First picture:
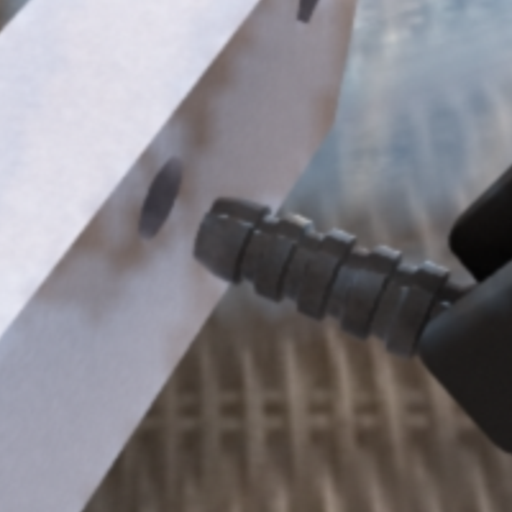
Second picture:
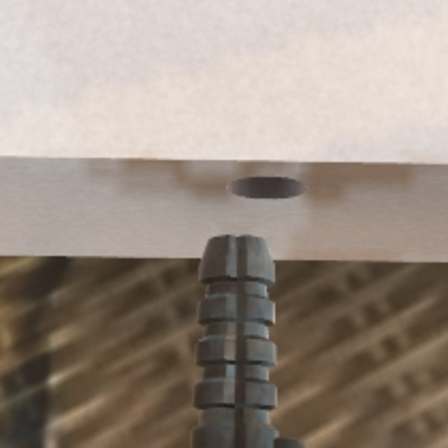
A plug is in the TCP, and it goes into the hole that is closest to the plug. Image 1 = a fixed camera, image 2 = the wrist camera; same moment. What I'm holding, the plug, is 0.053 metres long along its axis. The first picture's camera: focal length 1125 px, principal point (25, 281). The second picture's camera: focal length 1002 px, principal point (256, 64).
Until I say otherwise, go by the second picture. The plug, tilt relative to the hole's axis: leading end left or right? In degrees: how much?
0°

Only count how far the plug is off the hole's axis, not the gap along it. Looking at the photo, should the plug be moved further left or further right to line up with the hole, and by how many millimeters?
Further right, 4 mm

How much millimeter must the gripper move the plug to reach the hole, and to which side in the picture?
4 mm to the right

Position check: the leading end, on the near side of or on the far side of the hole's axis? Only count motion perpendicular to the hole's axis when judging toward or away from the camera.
near side

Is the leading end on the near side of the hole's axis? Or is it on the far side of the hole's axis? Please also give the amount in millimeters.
near side, 3 mm
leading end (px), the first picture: (206, 227)
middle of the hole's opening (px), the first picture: (161, 198)
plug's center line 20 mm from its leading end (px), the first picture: (392, 301)
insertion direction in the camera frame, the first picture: [-0.84, -0.39, 0.38]
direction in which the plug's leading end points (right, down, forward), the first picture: [-0.84, -0.38, 0.39]
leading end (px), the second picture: (237, 239)
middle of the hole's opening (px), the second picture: (267, 188)
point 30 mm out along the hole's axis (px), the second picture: (265, 445)
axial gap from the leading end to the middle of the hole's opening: 7 mm
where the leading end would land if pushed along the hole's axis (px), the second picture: (238, 181)
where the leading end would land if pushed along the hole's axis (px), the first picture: (145, 203)
